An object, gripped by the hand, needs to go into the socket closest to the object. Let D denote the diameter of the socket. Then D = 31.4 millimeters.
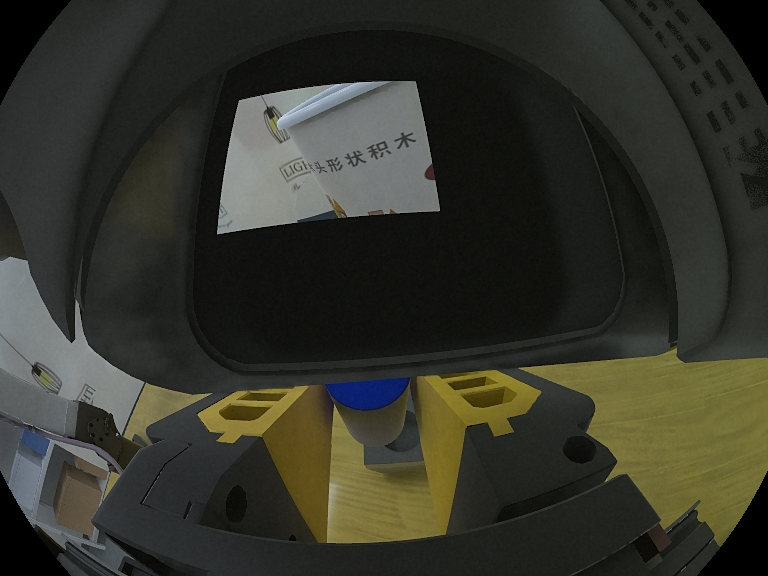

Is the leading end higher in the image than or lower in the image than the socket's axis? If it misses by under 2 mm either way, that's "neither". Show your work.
Leading end at [375, 419], socket at [400, 430]
Gap along the axis ≈ 61.8 mm
Pushed straight in, it lands at [379, 443]
Its miss has a component of 13.4 px toward the bottom of the picture
Scale that way ≈ 1.37 px/mm
Offset = 13.4 / 1.37 = 9.8 mm
Answer: lower
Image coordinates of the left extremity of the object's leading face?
[346, 419]
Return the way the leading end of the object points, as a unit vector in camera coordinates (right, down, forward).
[0.02, 0.67, 0.74]
